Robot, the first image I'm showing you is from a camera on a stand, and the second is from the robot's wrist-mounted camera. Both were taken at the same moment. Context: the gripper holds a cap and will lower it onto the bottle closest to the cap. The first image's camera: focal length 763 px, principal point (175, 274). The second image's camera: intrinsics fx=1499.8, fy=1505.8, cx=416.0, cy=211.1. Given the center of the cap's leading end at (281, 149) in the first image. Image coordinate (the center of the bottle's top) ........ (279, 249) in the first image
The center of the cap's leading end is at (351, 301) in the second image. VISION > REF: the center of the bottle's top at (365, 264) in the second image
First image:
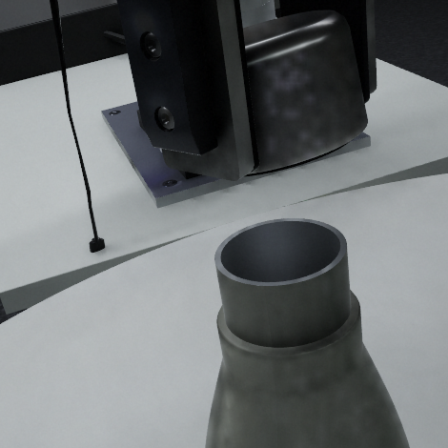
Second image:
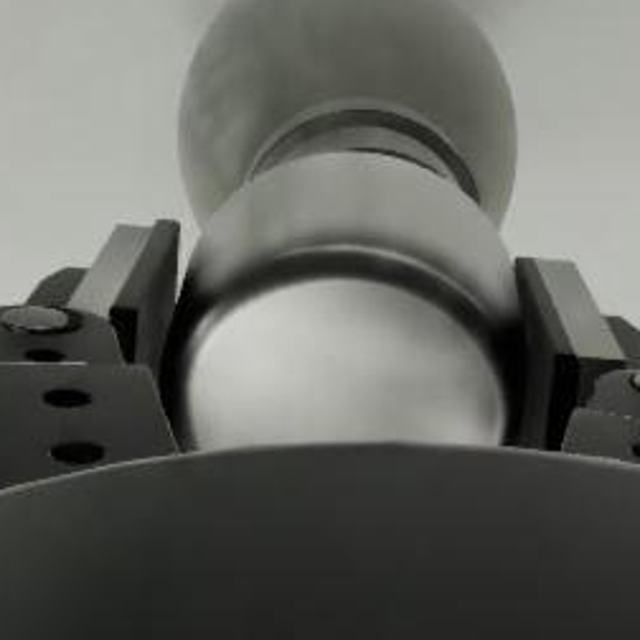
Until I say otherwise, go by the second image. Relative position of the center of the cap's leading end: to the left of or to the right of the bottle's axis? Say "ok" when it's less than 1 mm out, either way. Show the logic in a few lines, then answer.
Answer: Leading end at (351, 301), bottle at (365, 264)
Gap along the axis ≈ 25.5 mm
Pushed straight on, it lands at (347, 248)
Its miss has a component of 18.0 px to the left
Scale that way ≈ 7.4 px/mm
Offset = 18.0 / 7.4 = 2.4 mm
Answer: Left

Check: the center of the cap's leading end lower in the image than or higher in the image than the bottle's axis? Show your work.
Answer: Leading end at (351, 301), bottle at (365, 264)
Gap along the axis ≈ 25.5 mm
Pushed straight on, it lands at (347, 248)
Its miss has a component of 15.8 px toward the top of the picture
Scale that way ≈ 7.19 px/mm
Offset = 15.8 / 7.19 = 2.2 mm
Answer: Higher

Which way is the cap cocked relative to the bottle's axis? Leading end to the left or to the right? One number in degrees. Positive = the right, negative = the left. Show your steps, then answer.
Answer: Leading end at (351, 301)
20 mm back along its center line: (347, 386)
If it were straight, that would be at (355, 355)
The difference has a component of 8.9 px to the left
At about 9.45 px/mm, that's 8.9 / 9.45 = 0.9 mm
Its rear end leans asin(0.9 / 20) = 3° that way, so its leading end points to the right
Answer: 3

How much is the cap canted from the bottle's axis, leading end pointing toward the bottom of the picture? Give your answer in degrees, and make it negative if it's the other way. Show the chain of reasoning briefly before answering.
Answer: Leading end at (351, 301)
20 mm back along its center line: (347, 386)
If it were straight, that would be at (355, 355)
The difference has a component of 32.5 px toward the bottom of the picture
At about 9.02 px/mm, that's 32.5 / 9.02 = 3.6 mm
Its rear end leans asin(3.6 / 20) = 10° that way, so its leading end points toward the top of the picture
Answer: -10
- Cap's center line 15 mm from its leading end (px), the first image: (265, 84)
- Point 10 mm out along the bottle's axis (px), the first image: (275, 213)
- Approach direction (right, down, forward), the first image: [0.17, 0.85, 0.50]
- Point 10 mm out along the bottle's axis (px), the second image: (367, 284)
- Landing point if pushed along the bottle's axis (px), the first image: (292, 246)

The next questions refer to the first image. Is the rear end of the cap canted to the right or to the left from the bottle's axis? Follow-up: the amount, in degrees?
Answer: Left, 7°

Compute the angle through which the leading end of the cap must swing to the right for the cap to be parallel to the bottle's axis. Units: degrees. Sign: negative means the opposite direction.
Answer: -7

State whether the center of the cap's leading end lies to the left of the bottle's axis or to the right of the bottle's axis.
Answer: Right

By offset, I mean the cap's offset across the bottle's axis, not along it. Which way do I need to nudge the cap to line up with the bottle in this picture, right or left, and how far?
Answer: Left, 3.2 mm
